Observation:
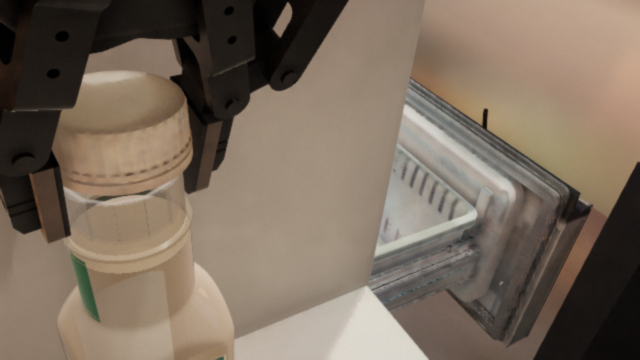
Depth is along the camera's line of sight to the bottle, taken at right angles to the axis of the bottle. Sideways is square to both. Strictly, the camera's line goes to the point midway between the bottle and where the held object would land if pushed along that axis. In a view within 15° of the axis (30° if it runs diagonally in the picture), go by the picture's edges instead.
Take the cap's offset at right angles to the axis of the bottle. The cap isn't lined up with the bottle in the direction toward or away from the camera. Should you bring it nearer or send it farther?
Farther
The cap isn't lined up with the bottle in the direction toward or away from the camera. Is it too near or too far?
Too near
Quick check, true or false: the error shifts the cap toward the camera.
True
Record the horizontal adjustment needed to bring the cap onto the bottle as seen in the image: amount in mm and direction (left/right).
2 mm left
